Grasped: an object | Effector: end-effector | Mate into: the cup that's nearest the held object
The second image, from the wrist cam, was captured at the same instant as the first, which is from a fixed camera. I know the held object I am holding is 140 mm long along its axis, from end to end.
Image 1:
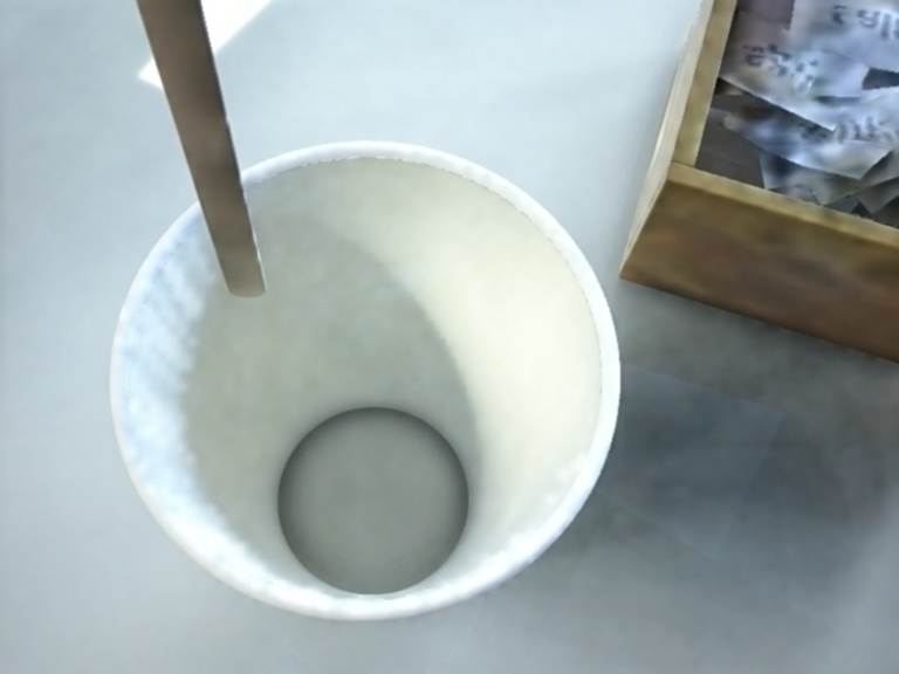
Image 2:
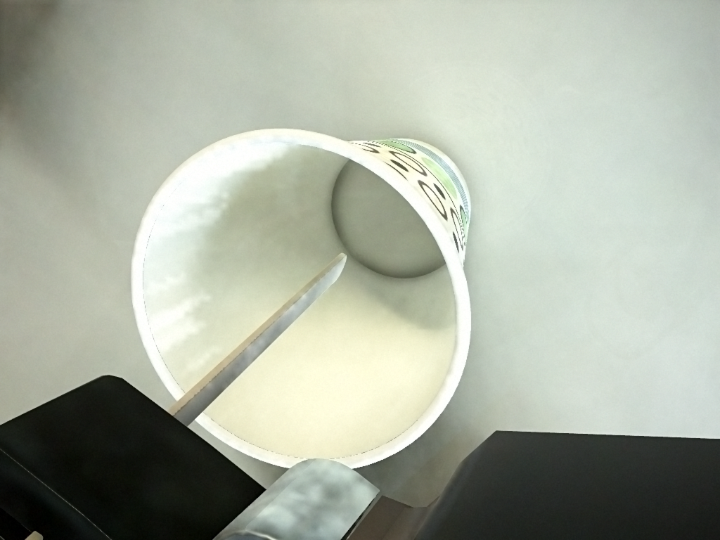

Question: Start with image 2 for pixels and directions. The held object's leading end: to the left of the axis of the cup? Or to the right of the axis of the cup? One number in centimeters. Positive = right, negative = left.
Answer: 1.6

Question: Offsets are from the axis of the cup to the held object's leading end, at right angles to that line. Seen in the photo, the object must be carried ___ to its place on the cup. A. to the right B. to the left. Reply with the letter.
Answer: B

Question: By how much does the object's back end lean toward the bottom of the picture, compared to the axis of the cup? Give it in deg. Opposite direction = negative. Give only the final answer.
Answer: 0.4

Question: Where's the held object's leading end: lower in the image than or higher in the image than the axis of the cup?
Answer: higher
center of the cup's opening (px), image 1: (368, 357)
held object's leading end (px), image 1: (248, 294)
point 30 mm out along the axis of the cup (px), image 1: (366, 285)
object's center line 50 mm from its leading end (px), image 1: (204, 131)
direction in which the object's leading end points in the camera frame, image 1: [-0.07, 0.37, 0.93]
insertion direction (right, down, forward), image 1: [-0.06, 0.37, 0.93]
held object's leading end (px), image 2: (342, 262)
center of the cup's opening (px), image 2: (289, 311)
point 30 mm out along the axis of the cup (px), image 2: (236, 360)
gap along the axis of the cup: 0.6 cm
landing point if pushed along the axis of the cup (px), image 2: (350, 255)
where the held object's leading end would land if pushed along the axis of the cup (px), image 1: (252, 308)

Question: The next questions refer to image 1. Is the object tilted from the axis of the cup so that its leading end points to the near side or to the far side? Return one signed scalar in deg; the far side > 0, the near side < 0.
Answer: 0.0
